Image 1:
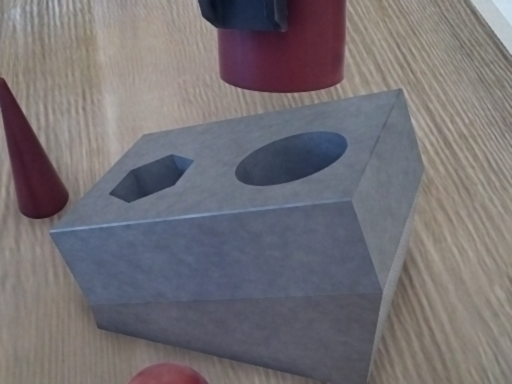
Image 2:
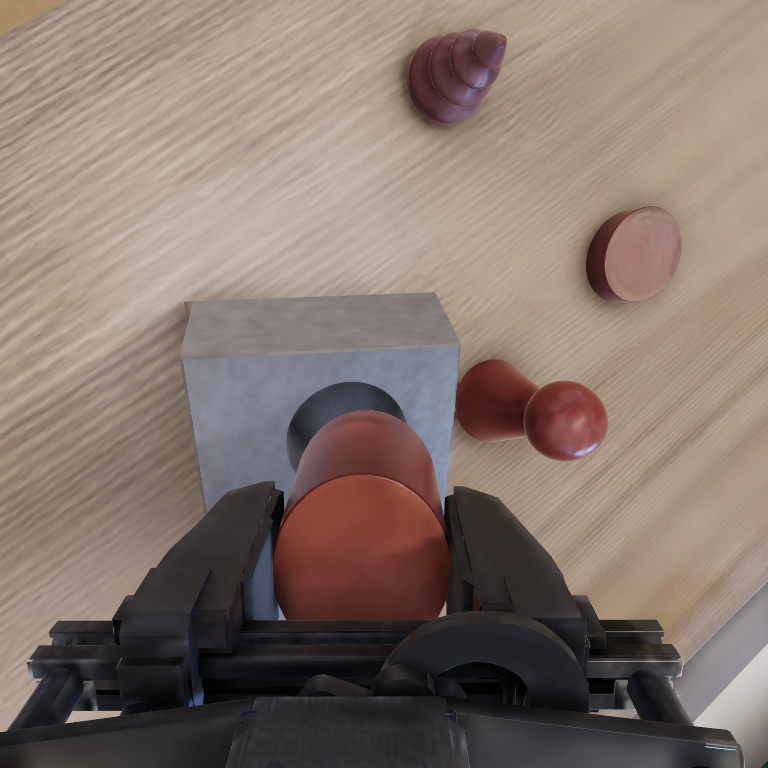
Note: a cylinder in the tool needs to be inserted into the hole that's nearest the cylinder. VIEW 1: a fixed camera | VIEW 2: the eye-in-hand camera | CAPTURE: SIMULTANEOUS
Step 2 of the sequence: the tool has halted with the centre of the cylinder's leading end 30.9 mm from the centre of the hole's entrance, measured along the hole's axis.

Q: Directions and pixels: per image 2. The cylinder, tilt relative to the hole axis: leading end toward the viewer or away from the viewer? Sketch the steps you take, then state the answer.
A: If it were straight, the cylinder would be seen about 41° from end-on
It's seen about 24° from end-on
Its tail end leans 41 - 24 = 17° toward the viewer, so its leading end points away from the viewer
Answer: away
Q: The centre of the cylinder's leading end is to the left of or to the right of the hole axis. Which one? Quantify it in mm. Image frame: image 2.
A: 3.0 mm right
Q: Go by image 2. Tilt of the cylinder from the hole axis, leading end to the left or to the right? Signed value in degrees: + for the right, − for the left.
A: 5
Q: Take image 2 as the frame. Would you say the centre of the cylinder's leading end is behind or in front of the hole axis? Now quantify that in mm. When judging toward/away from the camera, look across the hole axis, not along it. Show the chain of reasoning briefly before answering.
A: Image 2: leading end at (366, 487), hole at (347, 442)
Image 1: leading end at (281, 76), hole at (290, 157)
Let g be the gap along the axis, d the offset away from image 2's camera, and s the offset to the right in image 2
s ≈ 3.0 mm
In image 2 it looks 12.0 mm out along the axis: 0.6 g + 0.8 d - 0.01 s = 12.0
In image 1 it looks 25.8 mm out along the axis: 0.91 g + 0.14 d - 0.38 s = 25.8
Solving: g = 30.9 mm, d = -8.1 mm
Answer: 8.1 mm in front
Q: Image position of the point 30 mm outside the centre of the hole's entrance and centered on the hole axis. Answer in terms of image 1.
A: (261, 81)
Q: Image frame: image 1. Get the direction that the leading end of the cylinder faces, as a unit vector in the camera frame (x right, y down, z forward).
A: [0.03, 0.89, 0.46]
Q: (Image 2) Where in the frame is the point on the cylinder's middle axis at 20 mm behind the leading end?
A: (365, 523)
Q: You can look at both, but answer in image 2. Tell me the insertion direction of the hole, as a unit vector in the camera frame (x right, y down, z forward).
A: [-0.14, -0.52, 0.84]
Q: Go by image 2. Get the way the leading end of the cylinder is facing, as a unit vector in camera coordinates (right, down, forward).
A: [-0.02, -0.26, 0.97]
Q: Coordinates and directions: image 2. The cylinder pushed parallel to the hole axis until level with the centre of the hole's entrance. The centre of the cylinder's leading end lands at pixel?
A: (354, 418)
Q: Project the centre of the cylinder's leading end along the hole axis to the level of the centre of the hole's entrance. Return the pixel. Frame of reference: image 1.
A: (310, 157)
